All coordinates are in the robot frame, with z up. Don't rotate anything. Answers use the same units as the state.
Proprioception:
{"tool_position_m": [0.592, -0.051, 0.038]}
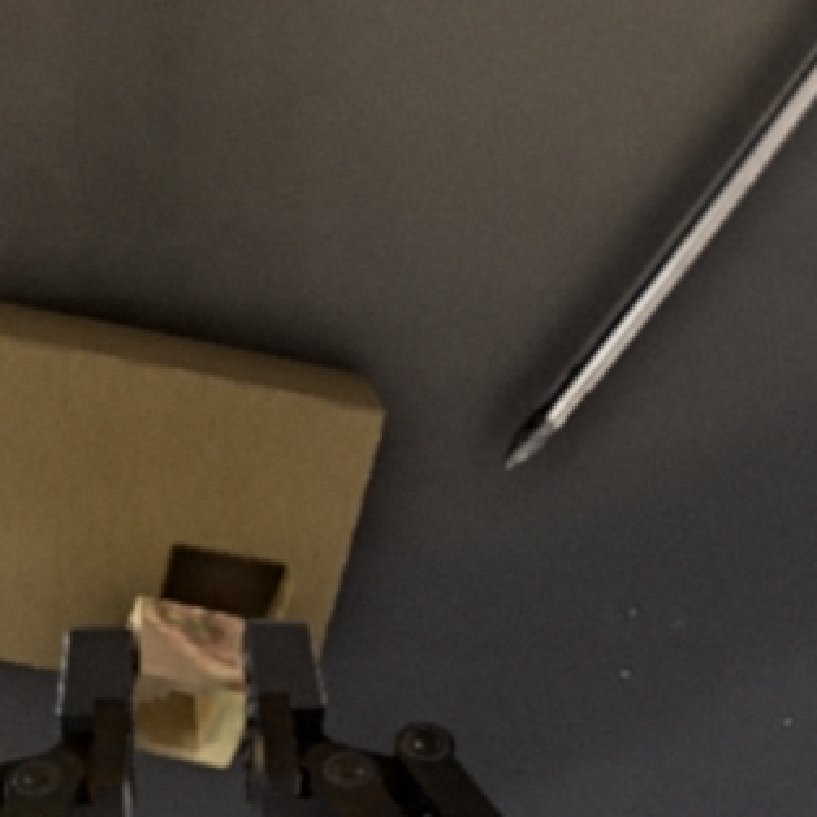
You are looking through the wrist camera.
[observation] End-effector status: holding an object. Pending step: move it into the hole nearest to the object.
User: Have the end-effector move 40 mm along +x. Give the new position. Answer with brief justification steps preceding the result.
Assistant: Now at [0.592, -0.051, 0.038]
Move by [0.040, 0.000, 0.000]
x: 0.592 + 0.040 = 0.632
y: -0.051 + 0.000 = -0.051
z: 0.038 + 0.000 = 0.038
Final answer: [0.632, -0.051, 0.038]
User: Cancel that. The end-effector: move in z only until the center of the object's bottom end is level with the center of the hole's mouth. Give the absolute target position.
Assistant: [0.592, -0.051, 0.025]
